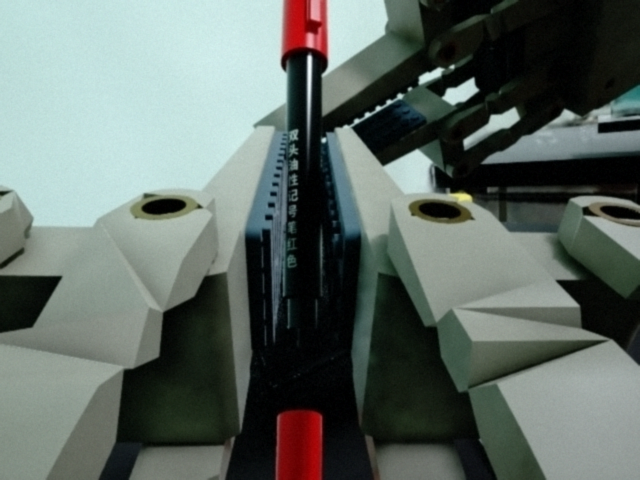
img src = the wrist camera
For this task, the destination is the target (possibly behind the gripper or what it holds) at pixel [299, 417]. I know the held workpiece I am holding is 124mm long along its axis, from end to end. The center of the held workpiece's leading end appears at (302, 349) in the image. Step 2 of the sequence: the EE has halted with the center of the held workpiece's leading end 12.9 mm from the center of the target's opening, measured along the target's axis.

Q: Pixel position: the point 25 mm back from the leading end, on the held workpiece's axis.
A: (302, 241)

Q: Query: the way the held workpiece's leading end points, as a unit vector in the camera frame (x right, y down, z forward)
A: [0.00, 0.96, -0.27]

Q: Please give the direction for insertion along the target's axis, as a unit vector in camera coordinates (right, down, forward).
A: [0.01, 0.77, -0.64]

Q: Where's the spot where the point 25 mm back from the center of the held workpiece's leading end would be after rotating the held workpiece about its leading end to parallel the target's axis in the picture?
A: (303, 260)

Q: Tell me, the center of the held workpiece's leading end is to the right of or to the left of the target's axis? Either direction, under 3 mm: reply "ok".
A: ok

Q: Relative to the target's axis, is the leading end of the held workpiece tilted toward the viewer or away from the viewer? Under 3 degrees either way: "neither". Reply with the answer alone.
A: Away

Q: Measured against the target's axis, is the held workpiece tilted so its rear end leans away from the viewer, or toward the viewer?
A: Toward

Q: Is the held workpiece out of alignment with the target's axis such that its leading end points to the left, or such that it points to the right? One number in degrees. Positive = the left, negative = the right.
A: -1

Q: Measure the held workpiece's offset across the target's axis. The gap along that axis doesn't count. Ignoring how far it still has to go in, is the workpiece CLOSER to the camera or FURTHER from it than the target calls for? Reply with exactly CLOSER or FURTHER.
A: CLOSER
